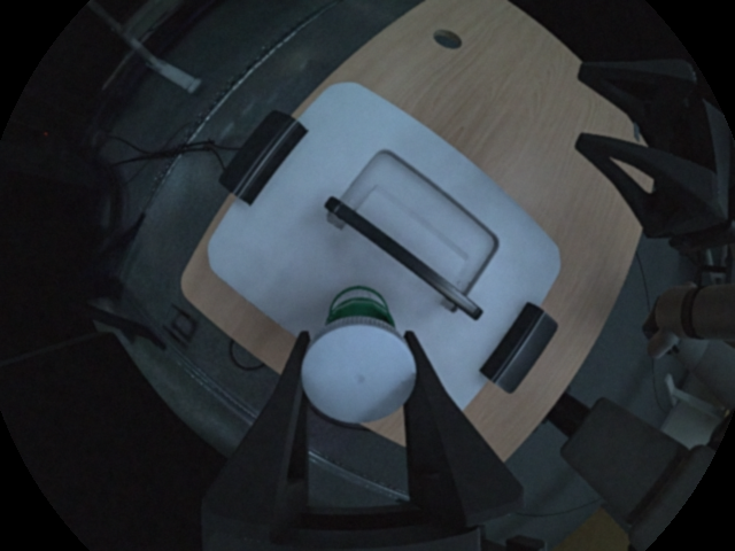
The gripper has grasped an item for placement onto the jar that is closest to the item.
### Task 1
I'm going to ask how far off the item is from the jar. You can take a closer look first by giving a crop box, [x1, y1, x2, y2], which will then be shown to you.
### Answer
[270, 260, 440, 430]
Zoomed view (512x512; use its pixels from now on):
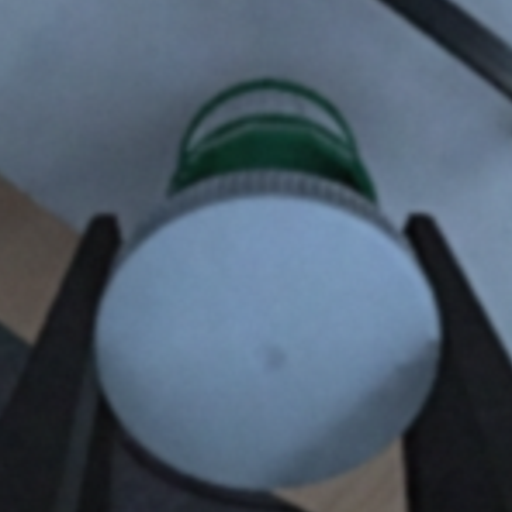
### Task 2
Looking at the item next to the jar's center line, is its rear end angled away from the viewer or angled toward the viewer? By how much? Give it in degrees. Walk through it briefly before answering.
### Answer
If it were straight, the item would be seen about 24° from end-on
It's seen about 27° from end-on
Its rear end leans 27 - 24 = 3° away from the viewer, so its leading end points toward the viewer
Final answer: Away, 3°
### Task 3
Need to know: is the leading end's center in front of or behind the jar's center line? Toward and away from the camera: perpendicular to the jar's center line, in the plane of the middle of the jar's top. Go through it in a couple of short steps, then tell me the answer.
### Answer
Leading end at x=266, y=323, jar at x=273, y=236
Gap along the axis ≈ 28.2 mm
Pushed straight on, it lands at x=264, y=252
Its miss has a component of 15.5 px away from the viewer
Scale that way ≈ 5.91 px/mm
Offset = 15.5 / 5.91 = 2.6 mm
Final answer: Behind
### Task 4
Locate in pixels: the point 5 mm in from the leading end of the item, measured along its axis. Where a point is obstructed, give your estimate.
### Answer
x=267, y=342
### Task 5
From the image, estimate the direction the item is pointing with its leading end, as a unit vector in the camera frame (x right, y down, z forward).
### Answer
[-0.06, -0.13, 0.99]
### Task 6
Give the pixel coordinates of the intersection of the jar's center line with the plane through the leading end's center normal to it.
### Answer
x=277, y=304
